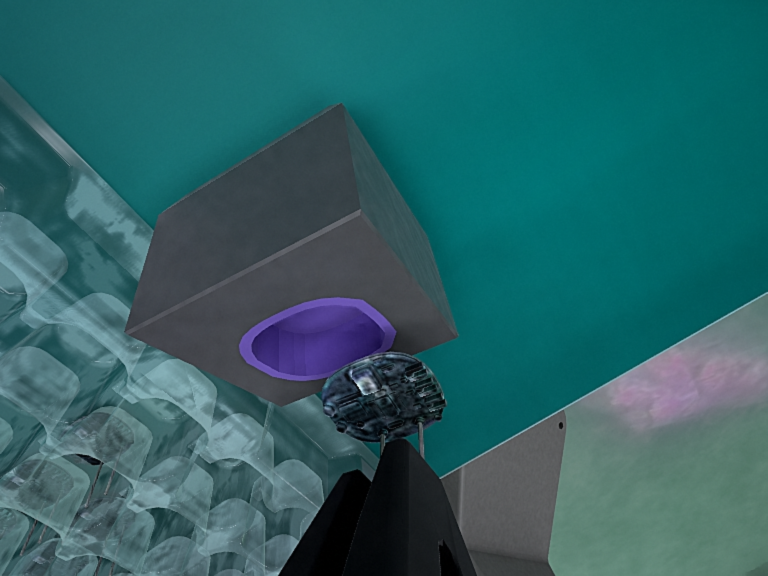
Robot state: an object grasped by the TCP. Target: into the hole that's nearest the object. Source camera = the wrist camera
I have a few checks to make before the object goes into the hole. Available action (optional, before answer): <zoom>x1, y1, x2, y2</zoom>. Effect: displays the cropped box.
<zoom>180, 116, 640, 576</zoom>
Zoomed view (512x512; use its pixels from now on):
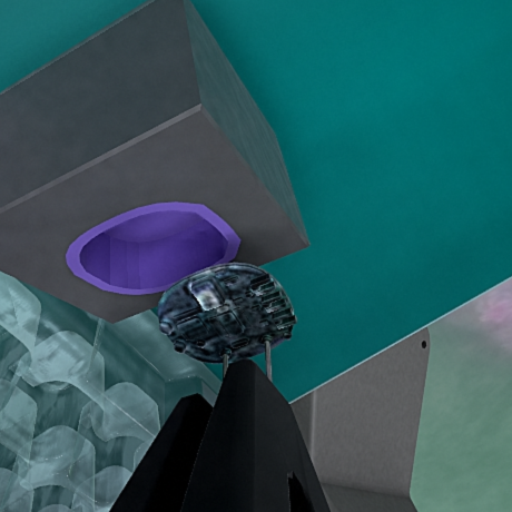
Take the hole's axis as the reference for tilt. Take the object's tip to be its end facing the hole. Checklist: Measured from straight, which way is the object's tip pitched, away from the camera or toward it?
The tip is pitched 24° away from the camera.
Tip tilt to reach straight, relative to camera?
24° toward the camera.
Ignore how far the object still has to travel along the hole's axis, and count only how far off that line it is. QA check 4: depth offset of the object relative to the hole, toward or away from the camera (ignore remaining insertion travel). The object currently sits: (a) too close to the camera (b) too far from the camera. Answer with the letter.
a
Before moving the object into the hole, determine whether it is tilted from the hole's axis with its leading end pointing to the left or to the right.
right
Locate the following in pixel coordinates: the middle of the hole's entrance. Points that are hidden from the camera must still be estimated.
(155, 253)
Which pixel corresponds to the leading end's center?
(225, 313)
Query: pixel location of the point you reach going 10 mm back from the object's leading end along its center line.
(219, 356)
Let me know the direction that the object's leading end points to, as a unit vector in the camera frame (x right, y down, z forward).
[0.09, -0.45, 0.89]
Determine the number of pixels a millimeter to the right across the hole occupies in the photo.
5.0
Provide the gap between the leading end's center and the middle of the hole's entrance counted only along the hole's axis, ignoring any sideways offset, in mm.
15
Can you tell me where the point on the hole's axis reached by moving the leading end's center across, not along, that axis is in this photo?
(159, 326)
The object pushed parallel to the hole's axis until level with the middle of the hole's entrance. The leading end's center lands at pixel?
(214, 242)
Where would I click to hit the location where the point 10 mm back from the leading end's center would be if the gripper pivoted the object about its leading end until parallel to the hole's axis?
(234, 369)
